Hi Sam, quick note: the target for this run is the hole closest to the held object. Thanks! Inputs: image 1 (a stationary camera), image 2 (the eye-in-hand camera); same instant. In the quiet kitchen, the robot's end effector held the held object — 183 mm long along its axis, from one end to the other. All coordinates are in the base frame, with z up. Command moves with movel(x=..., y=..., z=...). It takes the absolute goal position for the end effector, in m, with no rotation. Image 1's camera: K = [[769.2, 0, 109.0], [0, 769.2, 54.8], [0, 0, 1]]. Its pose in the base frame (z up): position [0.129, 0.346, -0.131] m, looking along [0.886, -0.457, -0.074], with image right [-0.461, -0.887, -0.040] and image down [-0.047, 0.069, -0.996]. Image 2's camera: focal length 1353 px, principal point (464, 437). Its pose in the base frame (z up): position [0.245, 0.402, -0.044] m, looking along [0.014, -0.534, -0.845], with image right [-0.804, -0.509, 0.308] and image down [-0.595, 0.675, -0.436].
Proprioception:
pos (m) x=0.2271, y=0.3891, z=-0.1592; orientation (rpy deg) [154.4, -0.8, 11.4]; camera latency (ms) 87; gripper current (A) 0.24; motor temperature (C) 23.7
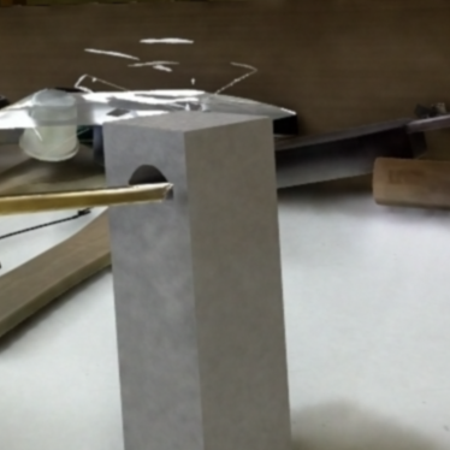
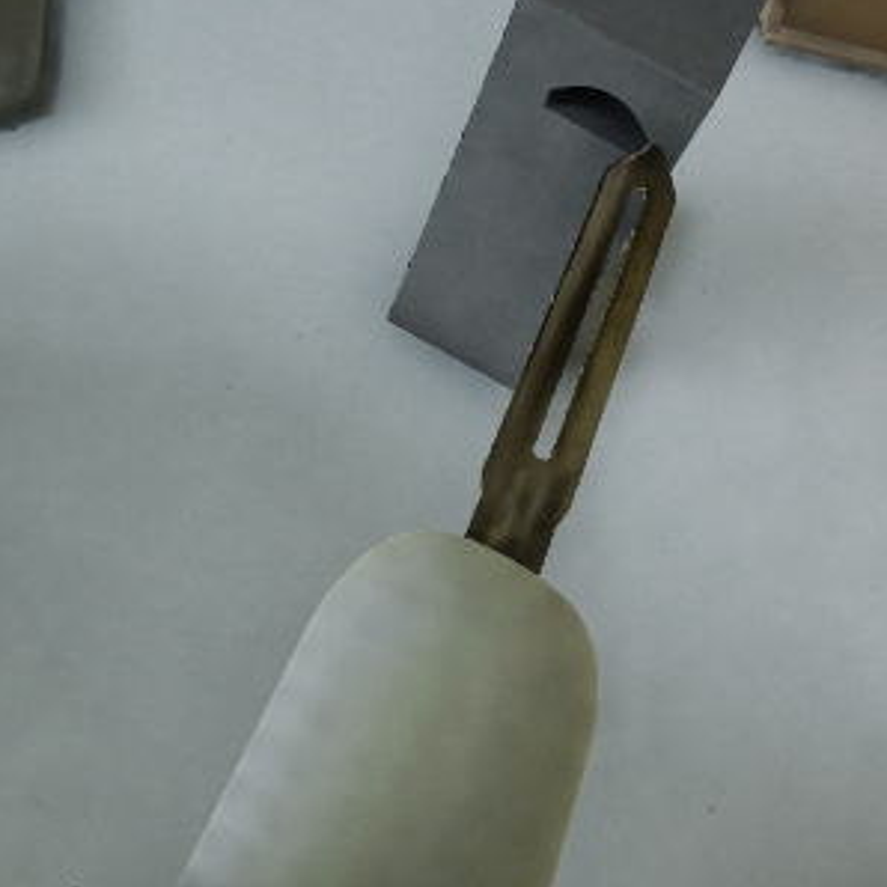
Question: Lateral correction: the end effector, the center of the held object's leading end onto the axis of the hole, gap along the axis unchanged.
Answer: movel(x=0.2353, y=0.3901, z=-0.1605)

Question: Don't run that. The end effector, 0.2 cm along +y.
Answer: movel(x=0.2271, y=0.3911, z=-0.1592)
